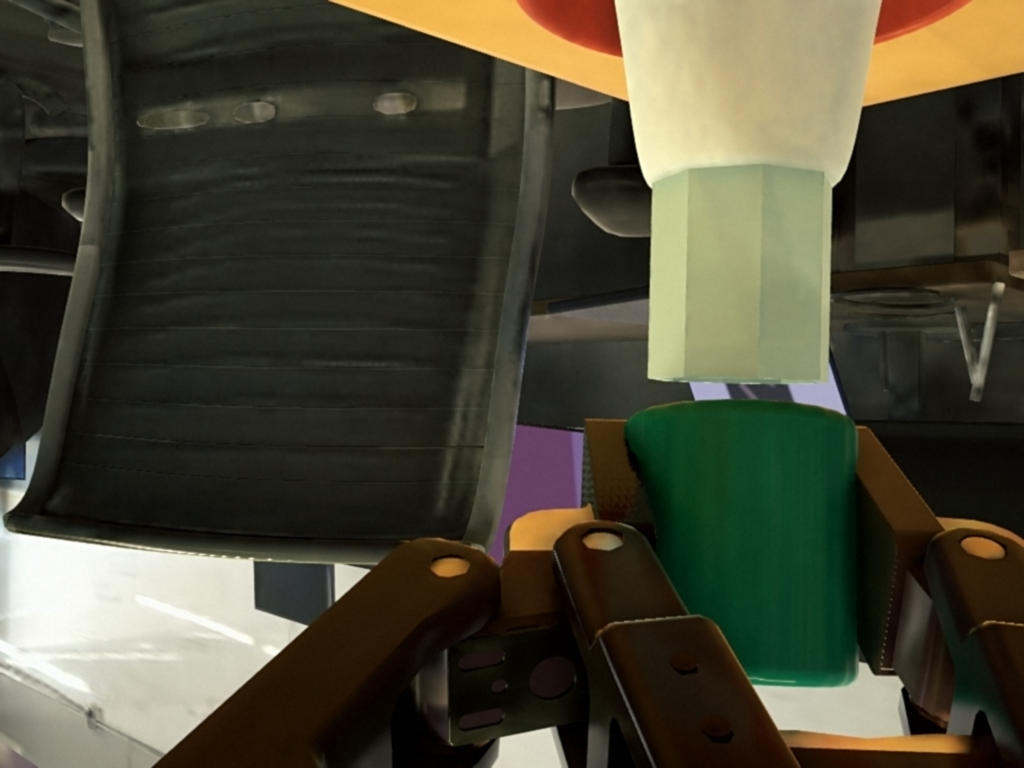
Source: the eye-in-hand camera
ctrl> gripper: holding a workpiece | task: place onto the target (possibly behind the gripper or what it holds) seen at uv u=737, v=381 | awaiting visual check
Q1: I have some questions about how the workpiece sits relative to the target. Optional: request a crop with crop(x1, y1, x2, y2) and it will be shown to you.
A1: crop(570, 338, 1000, 768)
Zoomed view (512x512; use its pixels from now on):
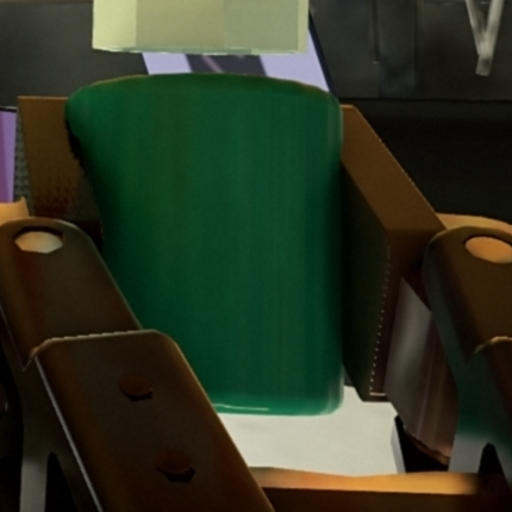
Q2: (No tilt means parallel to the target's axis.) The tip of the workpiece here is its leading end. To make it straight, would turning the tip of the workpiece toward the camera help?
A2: Yes
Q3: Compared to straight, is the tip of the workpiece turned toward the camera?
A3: No
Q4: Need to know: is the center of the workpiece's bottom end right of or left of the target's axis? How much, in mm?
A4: right, 0.2 mm
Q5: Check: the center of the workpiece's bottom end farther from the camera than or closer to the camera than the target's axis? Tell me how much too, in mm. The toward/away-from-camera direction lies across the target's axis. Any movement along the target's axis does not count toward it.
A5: Hard to tell from this view: somewhere between 18.0 mm closer and 2.0 mm farther. A closer look or another angle would help.
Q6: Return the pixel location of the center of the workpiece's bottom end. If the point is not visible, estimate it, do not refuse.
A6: (200, 98)
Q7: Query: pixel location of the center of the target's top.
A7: (199, 51)
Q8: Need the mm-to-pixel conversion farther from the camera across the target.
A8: 0.3
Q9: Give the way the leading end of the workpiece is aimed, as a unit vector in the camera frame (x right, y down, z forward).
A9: [0.05, -0.97, 0.22]
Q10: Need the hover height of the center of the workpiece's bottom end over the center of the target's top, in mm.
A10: 6.4 mm
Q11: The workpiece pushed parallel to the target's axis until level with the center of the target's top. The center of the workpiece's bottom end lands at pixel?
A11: (200, 48)
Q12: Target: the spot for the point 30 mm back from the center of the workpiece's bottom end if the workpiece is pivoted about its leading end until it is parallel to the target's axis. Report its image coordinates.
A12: (196, 333)
